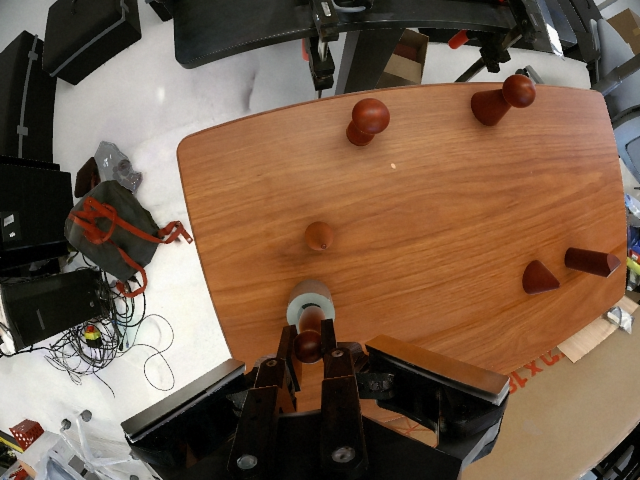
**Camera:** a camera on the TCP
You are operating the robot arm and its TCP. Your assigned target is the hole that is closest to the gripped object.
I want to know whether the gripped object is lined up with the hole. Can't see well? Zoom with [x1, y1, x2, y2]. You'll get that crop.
[260, 260, 370, 370]
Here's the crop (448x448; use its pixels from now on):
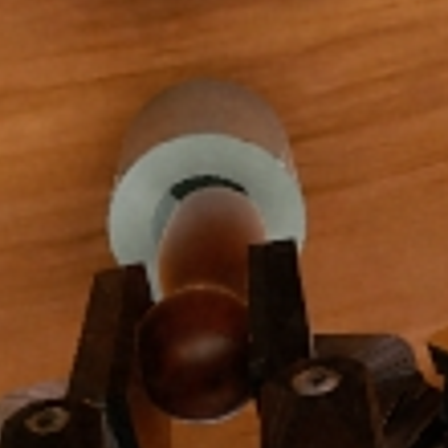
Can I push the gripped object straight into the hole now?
Not yet. Tilt the gripped object's back end 2.3° right and 6.4° farther from the camera, pivoting on its leading end. Shift the gripped object 0.0017 m left. Then slide it straight in.
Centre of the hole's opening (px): (207, 227)
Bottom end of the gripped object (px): (216, 232)
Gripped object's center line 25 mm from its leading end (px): (212, 271)
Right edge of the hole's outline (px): (262, 226)
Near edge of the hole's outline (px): (205, 175)
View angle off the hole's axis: 20.9°
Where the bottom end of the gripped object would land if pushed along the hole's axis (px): (216, 227)
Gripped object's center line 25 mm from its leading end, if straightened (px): (218, 287)
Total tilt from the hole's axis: 6.8°
